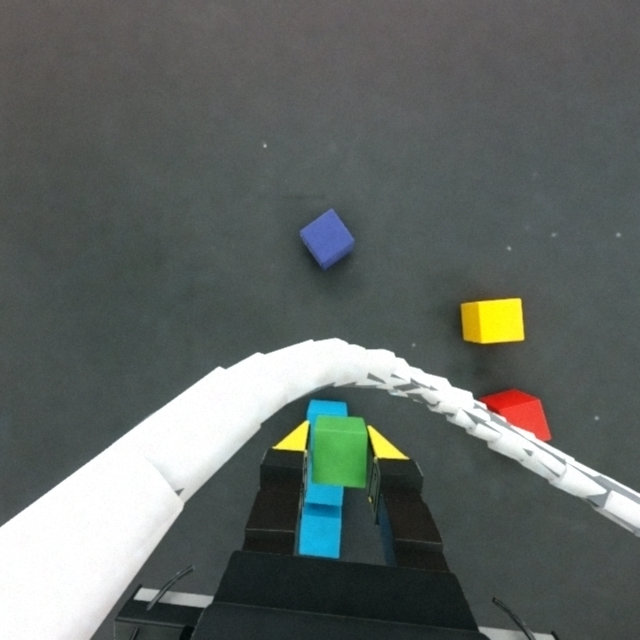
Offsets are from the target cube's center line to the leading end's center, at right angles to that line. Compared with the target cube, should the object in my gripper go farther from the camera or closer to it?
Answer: It should go farther from the camera.
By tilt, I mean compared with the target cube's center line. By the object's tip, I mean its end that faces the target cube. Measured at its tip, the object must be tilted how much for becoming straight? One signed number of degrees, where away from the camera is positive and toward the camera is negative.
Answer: -4°
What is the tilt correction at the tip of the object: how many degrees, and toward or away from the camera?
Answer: 4° toward the camera
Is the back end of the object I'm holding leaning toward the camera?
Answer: Yes.
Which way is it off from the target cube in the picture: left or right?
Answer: Right
